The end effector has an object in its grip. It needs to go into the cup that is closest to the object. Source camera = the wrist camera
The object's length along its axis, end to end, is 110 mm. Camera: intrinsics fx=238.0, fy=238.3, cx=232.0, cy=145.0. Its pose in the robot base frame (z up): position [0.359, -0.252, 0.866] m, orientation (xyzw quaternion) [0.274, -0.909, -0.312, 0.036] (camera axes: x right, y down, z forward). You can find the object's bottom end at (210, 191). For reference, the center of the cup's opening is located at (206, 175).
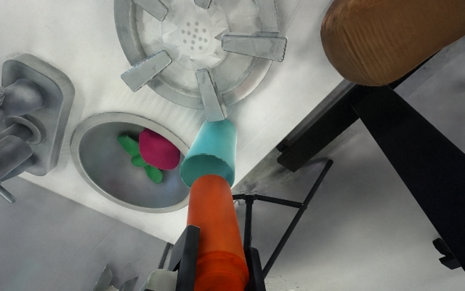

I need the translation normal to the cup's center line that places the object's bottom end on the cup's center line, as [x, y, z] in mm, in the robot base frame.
[8.3, -5.0, 0.0]

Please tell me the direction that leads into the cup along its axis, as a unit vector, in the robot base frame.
[0.00, 0.00, -1.00]

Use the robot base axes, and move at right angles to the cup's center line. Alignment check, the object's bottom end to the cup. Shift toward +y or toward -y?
-y

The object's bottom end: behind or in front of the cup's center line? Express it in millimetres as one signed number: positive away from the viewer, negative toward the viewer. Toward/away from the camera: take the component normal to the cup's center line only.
7.3

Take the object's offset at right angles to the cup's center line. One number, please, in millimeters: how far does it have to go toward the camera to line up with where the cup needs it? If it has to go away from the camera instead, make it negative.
+7.3 mm

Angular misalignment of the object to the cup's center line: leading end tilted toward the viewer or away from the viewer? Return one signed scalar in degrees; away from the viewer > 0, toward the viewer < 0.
18

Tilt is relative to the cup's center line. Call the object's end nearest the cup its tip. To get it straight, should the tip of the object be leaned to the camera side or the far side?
Lean it 18° to the camera side.

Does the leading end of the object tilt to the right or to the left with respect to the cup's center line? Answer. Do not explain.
left

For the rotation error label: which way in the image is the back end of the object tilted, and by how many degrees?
Right, 8°

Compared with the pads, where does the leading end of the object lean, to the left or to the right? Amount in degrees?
right, 1°
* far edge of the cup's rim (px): (202, 193)
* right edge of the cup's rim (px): (232, 182)
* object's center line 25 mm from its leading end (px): (211, 209)
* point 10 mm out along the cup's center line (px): (204, 184)
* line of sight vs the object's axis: 31°
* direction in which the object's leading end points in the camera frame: [-0.11, -0.35, 0.93]
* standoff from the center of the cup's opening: 9.5 mm
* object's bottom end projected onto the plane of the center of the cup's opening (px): (212, 183)
